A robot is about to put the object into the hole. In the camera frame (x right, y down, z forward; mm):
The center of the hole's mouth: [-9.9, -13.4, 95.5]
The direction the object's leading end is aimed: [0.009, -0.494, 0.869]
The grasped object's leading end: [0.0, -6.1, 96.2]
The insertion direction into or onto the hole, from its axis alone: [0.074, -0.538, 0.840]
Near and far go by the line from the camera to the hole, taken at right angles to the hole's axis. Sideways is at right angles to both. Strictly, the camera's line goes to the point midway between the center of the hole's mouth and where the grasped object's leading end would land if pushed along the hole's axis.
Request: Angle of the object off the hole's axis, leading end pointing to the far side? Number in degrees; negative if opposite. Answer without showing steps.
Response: +4

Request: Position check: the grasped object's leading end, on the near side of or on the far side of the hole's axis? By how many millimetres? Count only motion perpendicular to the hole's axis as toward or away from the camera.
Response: 3.7 mm to the far side

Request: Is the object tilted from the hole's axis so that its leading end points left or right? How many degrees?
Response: 3° left

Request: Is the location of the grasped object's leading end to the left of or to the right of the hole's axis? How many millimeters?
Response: 11.4 mm right
